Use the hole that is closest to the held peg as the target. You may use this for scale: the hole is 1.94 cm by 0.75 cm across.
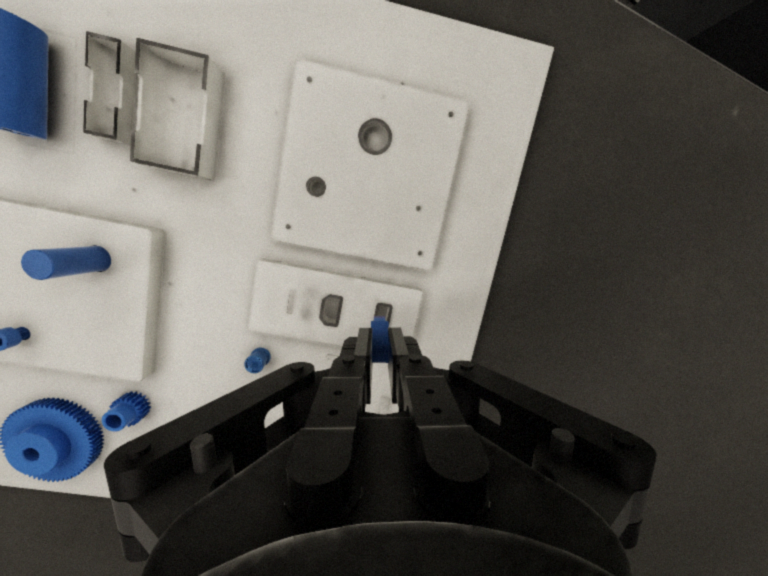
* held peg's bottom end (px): (379,330)
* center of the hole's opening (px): (381,319)
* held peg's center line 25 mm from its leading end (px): (380,352)
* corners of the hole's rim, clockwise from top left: (379,305), (389,307), (384,333), (374,331)
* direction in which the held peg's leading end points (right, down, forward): [-0.03, -0.31, 0.95]
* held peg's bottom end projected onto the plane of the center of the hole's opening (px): (377,312)

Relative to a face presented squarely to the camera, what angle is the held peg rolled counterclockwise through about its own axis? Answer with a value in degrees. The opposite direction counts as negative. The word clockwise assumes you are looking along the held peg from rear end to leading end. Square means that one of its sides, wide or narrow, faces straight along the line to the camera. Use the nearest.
-2

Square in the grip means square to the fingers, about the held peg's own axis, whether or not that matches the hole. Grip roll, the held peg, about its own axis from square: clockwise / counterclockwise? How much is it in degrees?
0°

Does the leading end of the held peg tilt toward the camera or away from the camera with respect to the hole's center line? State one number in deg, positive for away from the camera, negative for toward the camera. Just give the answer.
-7

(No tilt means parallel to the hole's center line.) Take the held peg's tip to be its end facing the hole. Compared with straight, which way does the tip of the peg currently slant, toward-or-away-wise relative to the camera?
Toward the camera

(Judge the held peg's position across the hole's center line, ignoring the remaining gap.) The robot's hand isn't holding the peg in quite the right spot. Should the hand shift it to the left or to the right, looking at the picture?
It should shift it to the right.

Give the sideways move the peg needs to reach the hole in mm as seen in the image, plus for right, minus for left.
+3 mm

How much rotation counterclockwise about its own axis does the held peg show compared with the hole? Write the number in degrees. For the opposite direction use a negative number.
11

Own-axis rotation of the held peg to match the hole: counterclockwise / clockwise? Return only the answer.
clockwise

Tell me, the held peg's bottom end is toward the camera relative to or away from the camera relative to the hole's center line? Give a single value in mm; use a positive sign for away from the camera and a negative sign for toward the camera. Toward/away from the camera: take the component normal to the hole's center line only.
-6

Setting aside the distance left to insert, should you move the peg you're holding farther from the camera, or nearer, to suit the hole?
Farther
